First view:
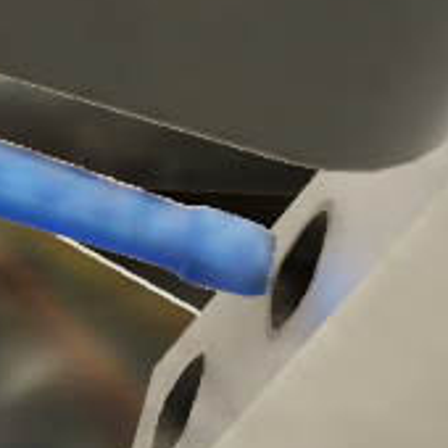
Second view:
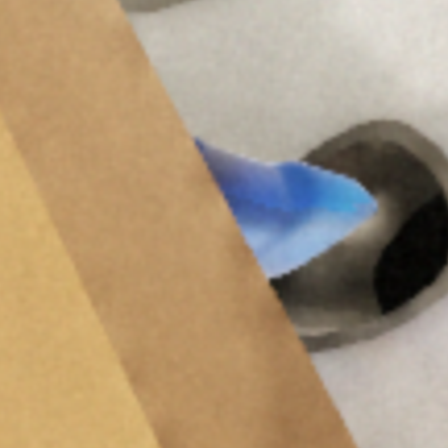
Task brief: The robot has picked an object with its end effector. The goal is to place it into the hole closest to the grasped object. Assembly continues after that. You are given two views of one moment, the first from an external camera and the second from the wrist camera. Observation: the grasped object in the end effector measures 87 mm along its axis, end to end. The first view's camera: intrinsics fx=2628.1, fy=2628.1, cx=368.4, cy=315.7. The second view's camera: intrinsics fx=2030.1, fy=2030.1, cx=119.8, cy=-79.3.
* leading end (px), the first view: (276, 267)
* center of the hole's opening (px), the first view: (297, 272)
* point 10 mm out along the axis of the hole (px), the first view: (200, 220)
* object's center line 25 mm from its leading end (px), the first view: (9, 186)
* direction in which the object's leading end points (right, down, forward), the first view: [0.91, 0.27, 0.31]
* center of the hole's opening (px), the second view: (346, 239)
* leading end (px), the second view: (328, 234)
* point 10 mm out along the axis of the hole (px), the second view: (283, 227)
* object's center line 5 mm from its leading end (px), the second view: (281, 224)
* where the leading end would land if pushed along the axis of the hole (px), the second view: (339, 236)
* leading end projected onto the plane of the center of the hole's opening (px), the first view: (294, 276)

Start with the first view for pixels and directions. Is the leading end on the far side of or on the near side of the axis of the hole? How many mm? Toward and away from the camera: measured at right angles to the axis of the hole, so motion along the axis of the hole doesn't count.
0.0 mm

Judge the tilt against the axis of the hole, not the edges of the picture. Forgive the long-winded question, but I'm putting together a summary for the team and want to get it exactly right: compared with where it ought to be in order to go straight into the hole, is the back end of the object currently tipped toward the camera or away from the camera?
Toward

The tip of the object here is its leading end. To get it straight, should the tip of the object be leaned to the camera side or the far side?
Lean it 2° to the camera side.

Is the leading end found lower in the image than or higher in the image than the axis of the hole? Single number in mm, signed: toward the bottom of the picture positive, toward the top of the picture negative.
0.5

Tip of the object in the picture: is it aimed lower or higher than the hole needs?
higher

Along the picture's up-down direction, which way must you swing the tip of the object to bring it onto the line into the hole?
Downward
